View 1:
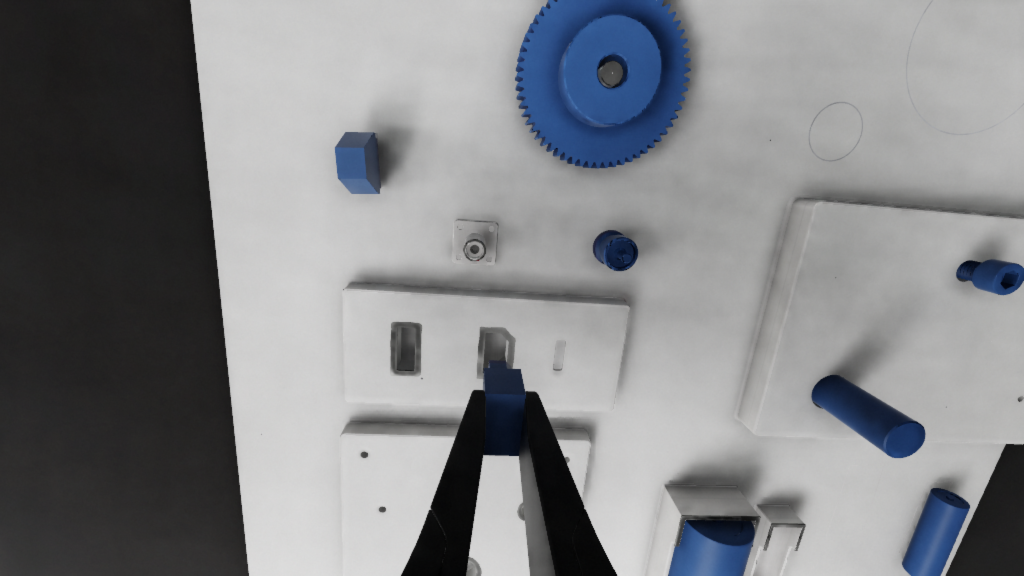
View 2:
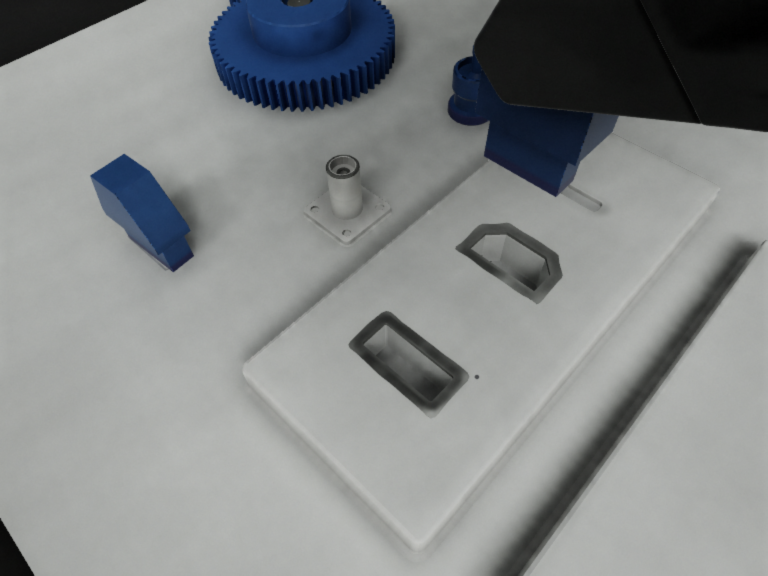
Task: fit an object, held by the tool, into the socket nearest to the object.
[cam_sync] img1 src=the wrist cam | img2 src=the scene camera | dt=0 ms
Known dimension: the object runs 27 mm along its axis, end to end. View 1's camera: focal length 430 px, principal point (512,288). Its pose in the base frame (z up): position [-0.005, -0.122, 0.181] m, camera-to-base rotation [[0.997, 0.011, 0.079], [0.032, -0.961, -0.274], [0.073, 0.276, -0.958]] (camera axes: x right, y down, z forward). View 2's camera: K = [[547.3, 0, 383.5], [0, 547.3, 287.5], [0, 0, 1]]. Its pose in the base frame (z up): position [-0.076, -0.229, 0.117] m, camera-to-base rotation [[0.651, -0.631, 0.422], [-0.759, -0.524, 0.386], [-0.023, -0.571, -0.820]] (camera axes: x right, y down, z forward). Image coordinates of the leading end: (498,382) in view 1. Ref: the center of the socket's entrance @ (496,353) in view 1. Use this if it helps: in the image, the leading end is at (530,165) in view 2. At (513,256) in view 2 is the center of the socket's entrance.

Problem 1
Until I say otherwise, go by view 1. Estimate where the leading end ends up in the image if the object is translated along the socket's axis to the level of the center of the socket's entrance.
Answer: (495,350)
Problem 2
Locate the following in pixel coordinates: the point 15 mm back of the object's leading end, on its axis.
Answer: (501,404)
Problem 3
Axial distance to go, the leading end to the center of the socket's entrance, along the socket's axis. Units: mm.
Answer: 27 mm
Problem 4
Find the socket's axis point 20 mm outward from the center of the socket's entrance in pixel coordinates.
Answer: (497,376)
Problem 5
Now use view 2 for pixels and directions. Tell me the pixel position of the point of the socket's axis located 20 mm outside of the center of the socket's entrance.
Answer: (530,195)
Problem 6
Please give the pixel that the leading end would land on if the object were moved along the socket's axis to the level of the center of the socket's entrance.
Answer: (507,253)
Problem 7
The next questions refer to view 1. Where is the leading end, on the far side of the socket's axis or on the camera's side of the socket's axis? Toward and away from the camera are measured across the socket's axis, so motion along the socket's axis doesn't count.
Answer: camera's side
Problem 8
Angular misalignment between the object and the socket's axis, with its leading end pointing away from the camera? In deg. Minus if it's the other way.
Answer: -0.2
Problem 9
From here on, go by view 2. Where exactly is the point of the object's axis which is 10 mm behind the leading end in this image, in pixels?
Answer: (541,123)
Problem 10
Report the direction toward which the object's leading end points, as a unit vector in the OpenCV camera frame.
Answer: [0.02, 0.57, 0.82]
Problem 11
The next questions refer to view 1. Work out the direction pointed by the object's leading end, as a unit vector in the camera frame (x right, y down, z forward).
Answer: [-0.08, -0.28, 0.96]
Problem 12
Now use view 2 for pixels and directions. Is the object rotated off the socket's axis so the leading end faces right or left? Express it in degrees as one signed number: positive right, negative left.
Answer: -0.3
